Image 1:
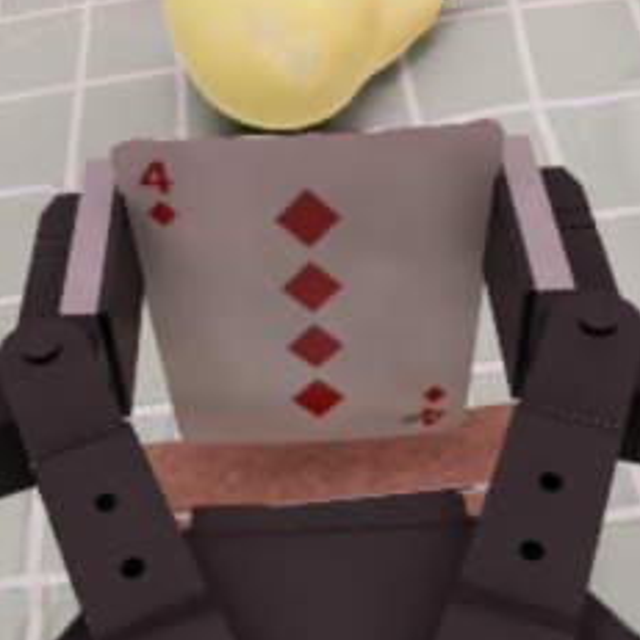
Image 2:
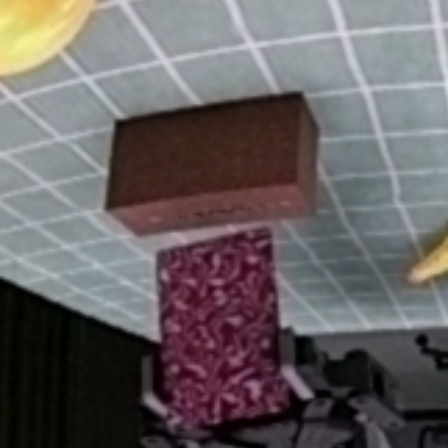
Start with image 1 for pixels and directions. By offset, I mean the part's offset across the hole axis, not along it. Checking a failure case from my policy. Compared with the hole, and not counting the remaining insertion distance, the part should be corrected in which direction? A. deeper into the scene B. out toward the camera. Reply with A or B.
B
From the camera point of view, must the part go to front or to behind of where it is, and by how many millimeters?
To front, 7.1 mm
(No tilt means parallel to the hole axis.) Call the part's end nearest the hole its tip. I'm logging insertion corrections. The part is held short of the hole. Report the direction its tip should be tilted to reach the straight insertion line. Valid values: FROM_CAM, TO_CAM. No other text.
TO_CAM
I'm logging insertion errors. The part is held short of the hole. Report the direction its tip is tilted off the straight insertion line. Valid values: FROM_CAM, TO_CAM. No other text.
FROM_CAM
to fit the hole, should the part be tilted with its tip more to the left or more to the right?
right
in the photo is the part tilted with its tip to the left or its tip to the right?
left
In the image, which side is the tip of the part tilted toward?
Left
